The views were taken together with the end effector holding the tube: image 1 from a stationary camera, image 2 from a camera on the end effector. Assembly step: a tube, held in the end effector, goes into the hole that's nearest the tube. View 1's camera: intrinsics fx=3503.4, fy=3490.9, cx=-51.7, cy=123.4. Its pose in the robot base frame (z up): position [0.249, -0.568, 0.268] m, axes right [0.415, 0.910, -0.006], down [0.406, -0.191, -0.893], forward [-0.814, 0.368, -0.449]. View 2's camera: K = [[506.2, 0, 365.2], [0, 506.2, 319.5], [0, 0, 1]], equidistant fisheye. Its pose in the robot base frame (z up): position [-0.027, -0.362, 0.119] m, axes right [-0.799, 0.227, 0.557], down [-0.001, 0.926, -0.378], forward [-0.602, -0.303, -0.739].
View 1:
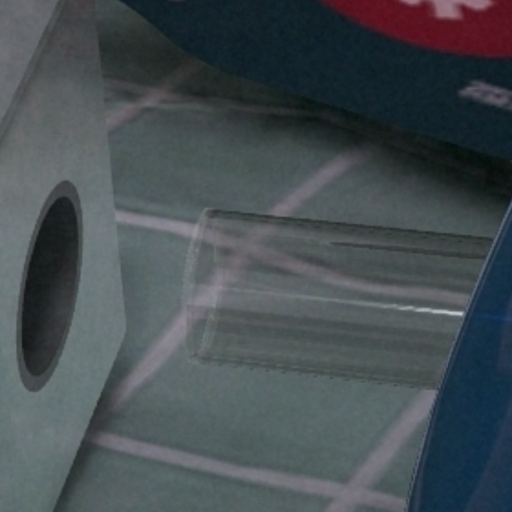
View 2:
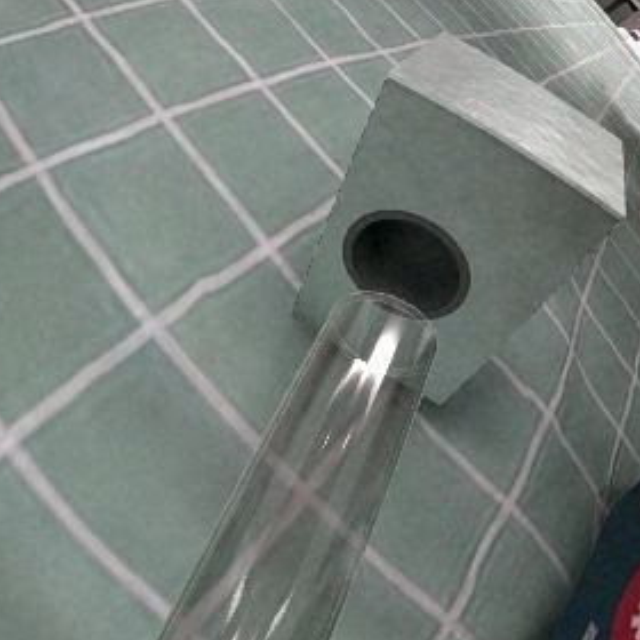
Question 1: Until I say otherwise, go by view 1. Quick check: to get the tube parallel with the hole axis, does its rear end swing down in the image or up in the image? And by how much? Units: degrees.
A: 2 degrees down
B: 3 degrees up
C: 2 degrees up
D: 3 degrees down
D

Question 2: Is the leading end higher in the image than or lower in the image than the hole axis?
higher
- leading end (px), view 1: (197, 285)
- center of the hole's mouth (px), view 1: (50, 286)
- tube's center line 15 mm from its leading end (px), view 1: (318, 298)
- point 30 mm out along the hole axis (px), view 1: (284, 325)
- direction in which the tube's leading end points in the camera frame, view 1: [-0.96, -0.09, 0.27]
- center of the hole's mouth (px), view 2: (404, 268)
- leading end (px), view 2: (383, 334)
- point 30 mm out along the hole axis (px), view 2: (338, 382)
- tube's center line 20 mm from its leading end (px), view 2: (340, 430)
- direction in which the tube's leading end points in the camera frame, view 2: [0.33, -0.69, 0.65]
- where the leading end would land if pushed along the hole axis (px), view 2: (418, 268)
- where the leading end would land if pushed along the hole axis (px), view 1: (55, 261)

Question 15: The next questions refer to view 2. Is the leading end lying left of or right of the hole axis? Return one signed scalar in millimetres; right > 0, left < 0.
2.5

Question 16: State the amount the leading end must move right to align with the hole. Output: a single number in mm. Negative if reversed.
-2.5
